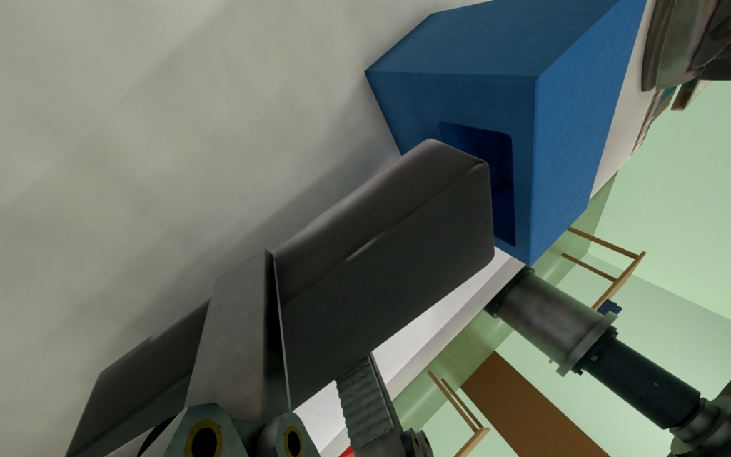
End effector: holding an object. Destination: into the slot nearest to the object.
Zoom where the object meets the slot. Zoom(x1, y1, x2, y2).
zoom(220, 67, 610, 457)
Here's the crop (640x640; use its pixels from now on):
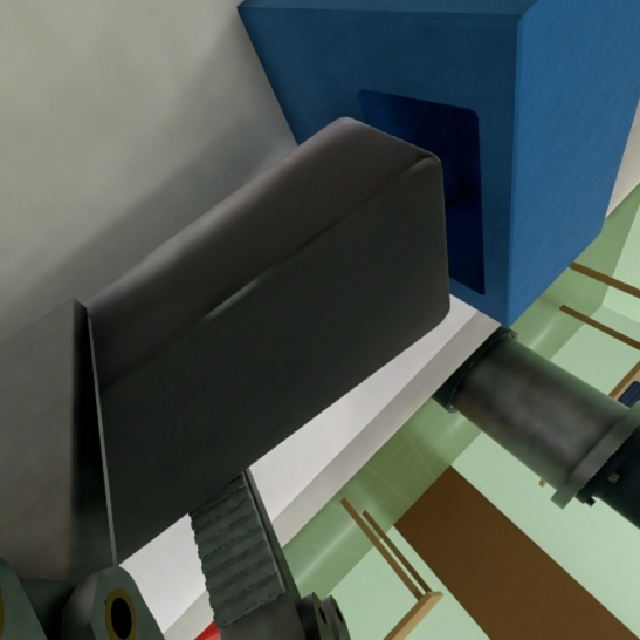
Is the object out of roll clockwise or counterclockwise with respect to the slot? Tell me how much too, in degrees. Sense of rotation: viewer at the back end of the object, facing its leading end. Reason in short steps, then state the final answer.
Across its leading end, its midline runs from [374, 199] to [449, 248]
Matched to the slot, that would run from [374, 199] to [449, 248]
So it's rolled about 0°
Final answer: 0°
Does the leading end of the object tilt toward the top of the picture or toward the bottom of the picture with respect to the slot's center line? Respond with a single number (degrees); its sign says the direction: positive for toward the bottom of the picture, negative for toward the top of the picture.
8
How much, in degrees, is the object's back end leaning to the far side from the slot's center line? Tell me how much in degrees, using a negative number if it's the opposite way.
1
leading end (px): [408, 222]
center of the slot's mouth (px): [427, 203]
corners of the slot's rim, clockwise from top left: [354, 84], [478, 110], [485, 297], [401, 250]
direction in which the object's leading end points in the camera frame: [0.81, -0.58, 0.04]
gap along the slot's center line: 8.5 mm
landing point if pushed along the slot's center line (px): [427, 203]
